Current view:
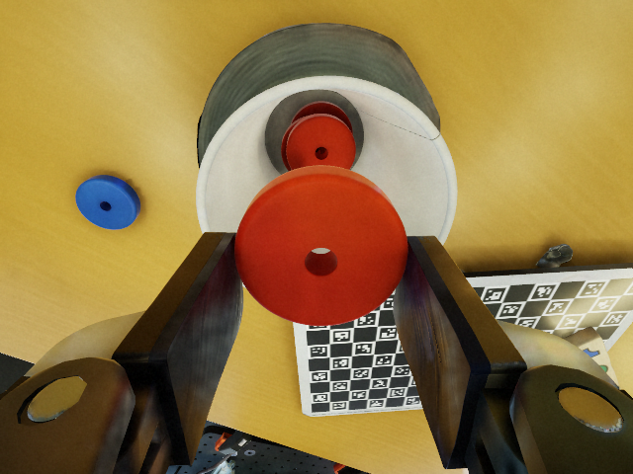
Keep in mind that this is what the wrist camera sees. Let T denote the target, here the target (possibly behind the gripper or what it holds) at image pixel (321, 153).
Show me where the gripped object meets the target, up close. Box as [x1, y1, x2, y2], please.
[160, 0, 520, 360]
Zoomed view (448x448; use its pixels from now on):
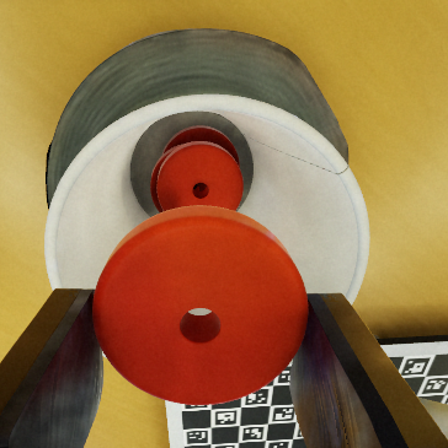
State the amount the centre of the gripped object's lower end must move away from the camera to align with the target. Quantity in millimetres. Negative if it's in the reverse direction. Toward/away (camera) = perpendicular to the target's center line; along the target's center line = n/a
12.1
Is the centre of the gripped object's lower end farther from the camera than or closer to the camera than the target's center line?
Closer
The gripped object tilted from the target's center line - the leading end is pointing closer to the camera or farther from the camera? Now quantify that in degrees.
Farther, 5.2 degrees
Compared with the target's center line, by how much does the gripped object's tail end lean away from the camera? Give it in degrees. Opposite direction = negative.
-5.2
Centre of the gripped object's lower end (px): [199, 299]
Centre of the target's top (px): [200, 190]
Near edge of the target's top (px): [193, 146]
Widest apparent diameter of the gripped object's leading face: 195 px
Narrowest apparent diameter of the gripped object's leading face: 172 px
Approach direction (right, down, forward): [-0.05, -0.52, 0.85]
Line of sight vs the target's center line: 17.6 degrees
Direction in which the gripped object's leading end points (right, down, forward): [0.00, -0.45, 0.89]
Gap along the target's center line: 103.8 mm
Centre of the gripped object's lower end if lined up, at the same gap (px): [234, 343]
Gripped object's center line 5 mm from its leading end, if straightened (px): [201, 314]
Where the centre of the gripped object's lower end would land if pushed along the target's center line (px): [183, 164]
